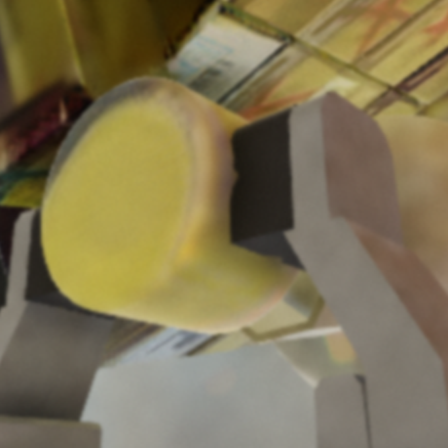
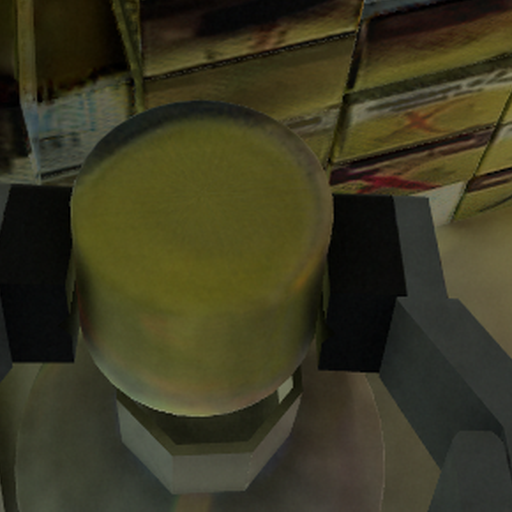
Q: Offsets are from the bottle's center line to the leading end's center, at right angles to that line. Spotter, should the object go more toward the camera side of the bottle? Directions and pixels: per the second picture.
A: Yes
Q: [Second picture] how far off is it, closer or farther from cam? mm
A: farther, 4.8 mm
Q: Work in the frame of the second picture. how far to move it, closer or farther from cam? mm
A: closer, 4.8 mm
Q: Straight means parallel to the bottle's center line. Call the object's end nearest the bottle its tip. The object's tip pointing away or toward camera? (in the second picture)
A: toward
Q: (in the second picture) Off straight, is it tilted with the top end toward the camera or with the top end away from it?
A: Top away
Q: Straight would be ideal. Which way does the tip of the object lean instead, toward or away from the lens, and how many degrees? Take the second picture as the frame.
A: Toward the lens, 10°
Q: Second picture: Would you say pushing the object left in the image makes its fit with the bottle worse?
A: Yes
